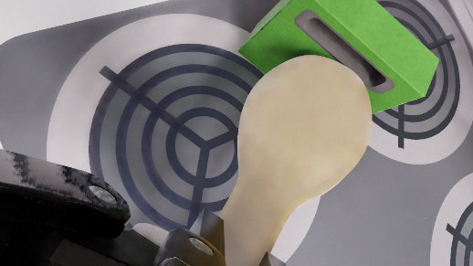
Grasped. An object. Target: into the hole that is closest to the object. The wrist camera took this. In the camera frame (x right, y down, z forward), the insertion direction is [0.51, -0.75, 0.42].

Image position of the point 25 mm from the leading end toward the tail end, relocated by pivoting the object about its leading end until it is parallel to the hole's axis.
(309, 114)
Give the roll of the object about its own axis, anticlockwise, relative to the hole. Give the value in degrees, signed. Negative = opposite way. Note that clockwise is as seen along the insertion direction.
23
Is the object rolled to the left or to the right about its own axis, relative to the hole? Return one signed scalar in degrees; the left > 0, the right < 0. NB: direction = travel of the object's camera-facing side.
23
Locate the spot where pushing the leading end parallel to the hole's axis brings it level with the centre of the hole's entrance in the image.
(337, 63)
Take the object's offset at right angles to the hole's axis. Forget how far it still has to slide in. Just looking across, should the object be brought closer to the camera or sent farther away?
closer
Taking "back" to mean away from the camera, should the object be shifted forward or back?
forward
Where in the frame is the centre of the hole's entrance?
(344, 53)
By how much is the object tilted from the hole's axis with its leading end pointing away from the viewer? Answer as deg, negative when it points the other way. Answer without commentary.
-1
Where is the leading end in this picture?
(336, 64)
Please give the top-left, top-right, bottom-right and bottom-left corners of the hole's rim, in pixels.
(300, 26), (314, 15), (389, 80), (371, 88)
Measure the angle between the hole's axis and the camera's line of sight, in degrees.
49
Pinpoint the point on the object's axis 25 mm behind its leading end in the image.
(308, 114)
